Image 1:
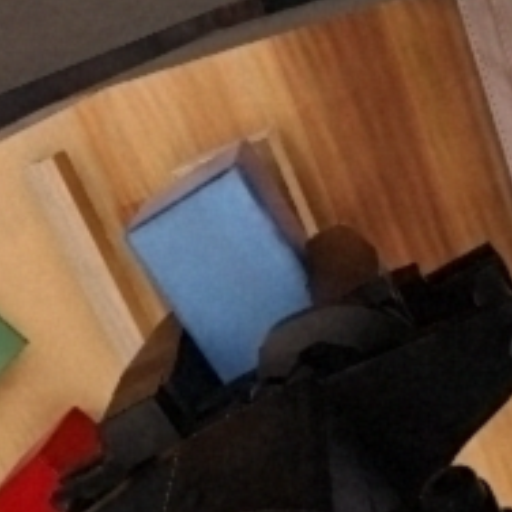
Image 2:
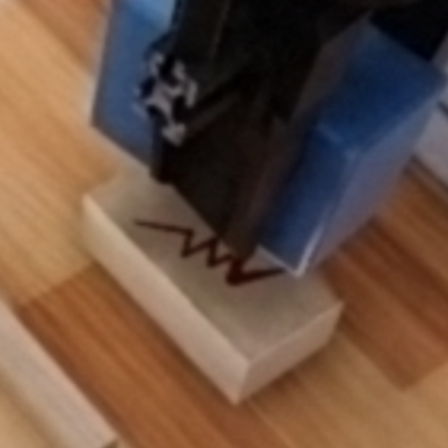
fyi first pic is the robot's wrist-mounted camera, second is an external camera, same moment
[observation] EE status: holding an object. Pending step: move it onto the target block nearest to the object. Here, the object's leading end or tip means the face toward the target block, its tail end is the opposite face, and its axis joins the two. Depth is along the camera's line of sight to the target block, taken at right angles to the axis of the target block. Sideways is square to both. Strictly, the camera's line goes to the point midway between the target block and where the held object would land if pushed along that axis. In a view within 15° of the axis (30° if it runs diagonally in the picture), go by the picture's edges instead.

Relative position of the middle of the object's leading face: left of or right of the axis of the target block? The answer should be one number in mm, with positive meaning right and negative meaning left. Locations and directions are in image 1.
1.2
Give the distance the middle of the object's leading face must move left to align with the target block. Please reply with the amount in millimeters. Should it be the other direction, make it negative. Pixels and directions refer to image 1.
1.2
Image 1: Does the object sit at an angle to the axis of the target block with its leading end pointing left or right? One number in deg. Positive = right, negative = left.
-3
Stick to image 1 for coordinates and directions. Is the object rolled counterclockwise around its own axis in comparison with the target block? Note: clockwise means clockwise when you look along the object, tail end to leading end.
Yes
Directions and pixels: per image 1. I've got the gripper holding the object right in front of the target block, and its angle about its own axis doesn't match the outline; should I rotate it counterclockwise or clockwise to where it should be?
Rotate it 9° clockwise.
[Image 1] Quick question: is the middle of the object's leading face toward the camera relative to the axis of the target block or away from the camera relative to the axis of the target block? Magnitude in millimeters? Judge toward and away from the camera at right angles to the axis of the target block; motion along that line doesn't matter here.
Toward, 3.3 mm
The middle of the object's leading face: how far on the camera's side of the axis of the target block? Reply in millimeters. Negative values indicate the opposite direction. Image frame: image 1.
3.3
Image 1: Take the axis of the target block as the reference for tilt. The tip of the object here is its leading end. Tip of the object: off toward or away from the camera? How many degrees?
Away, 5°
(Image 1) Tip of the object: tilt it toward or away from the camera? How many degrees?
Toward, 5°
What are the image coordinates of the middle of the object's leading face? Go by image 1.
[260, 269]
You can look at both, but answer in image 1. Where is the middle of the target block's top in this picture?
[261, 254]
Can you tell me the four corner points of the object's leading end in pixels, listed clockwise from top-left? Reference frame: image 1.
[143, 199], [246, 136], [371, 336], [272, 390]
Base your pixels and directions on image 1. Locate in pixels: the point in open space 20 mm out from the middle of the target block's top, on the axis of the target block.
[250, 280]
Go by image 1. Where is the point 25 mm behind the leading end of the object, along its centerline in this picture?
[252, 303]
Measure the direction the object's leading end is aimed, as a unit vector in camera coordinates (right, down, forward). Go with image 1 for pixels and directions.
[0.01, -0.30, 0.95]
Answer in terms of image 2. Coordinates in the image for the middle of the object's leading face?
[234, 166]
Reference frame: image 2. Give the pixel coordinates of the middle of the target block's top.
[211, 244]
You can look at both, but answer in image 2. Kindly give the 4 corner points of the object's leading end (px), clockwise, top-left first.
[84, 126], [175, 61], [387, 207], [298, 283]
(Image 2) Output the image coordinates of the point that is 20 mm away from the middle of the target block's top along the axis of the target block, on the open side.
[228, 172]
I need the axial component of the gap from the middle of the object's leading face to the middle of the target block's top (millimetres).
18.6 mm
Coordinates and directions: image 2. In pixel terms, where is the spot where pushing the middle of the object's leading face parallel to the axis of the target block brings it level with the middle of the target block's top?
[218, 234]
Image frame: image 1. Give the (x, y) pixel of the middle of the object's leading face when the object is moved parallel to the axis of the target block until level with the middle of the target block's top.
[270, 246]
